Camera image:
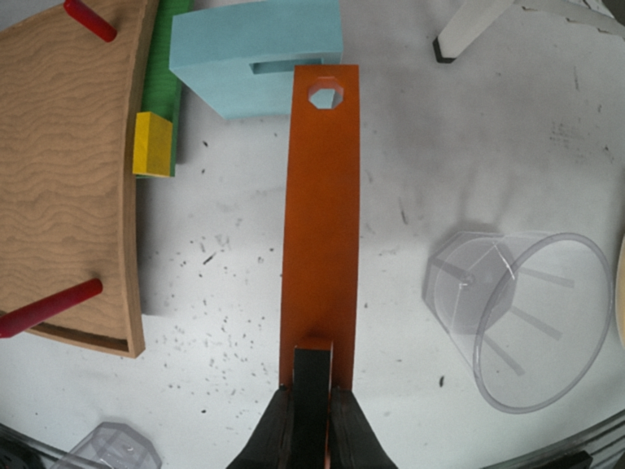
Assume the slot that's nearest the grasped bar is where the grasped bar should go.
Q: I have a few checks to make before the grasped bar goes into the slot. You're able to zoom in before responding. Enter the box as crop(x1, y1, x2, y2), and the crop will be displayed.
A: crop(90, 0, 440, 350)
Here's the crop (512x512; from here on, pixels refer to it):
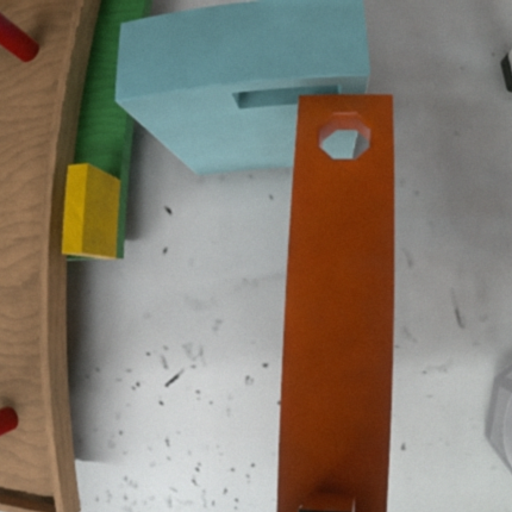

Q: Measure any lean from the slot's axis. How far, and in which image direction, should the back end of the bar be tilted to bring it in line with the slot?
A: 5.2° to the right

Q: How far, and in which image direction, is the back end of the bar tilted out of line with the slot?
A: 5.2° to the left

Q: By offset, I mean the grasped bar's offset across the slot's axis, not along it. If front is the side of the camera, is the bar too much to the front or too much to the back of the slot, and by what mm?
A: Too much to the back, 1.8 mm.

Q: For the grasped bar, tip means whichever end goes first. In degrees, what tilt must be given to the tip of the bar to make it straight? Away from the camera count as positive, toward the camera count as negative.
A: -12.4°

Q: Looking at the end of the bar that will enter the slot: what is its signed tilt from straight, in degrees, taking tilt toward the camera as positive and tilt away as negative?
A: -12.4°

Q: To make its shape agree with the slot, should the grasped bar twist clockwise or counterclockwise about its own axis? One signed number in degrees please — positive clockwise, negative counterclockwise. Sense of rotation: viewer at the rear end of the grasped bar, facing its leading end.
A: +5.4

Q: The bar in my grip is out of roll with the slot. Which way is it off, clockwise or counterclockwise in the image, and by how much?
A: Counterclockwise, by 5.4°.
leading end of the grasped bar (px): (346, 102)
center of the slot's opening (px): (287, 96)
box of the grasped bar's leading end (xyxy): [298, 93, 392, 111]
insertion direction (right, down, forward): [-0.06, -0.99, -0.11]
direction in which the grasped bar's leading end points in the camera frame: [0.04, -0.99, 0.11]
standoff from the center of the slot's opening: 1.8 mm
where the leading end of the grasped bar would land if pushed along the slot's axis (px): (345, 96)
